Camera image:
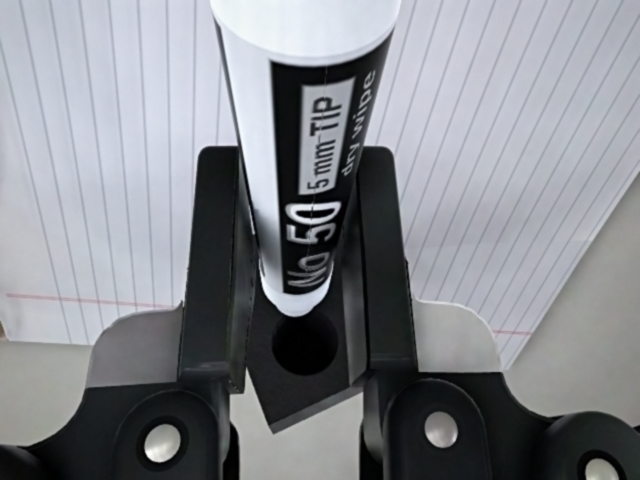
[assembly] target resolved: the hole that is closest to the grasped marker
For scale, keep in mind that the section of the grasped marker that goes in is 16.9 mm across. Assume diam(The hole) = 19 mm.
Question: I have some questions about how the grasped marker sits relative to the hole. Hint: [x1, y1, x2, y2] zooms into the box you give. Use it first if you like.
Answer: [160, 160, 430, 430]
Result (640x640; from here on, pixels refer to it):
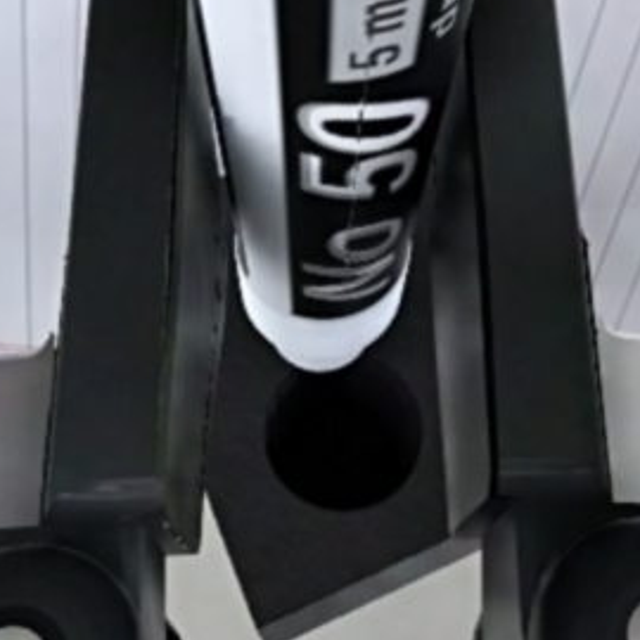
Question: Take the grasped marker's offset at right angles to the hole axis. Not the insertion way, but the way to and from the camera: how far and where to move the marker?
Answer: 10.2 mm closer to the camera
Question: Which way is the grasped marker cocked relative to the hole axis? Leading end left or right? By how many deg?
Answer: 0°
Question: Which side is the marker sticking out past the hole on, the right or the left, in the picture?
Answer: left
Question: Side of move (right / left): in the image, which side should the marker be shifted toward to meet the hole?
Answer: Right
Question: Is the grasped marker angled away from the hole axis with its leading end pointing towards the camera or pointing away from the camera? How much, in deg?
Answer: Away, 1°
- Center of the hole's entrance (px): [343, 428]
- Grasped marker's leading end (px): [320, 320]
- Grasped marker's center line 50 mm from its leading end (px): [328, 98]
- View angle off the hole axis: 14°
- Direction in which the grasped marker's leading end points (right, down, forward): [-0.06, 0.44, 0.90]
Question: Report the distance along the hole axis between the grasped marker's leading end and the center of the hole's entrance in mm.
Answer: Unclear when looking along the axis: roughly 0 to 13 mm. A look from the side would settle it.
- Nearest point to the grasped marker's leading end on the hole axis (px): [346, 409]
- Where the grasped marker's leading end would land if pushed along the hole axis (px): [319, 345]
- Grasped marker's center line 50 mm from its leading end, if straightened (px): [327, 92]
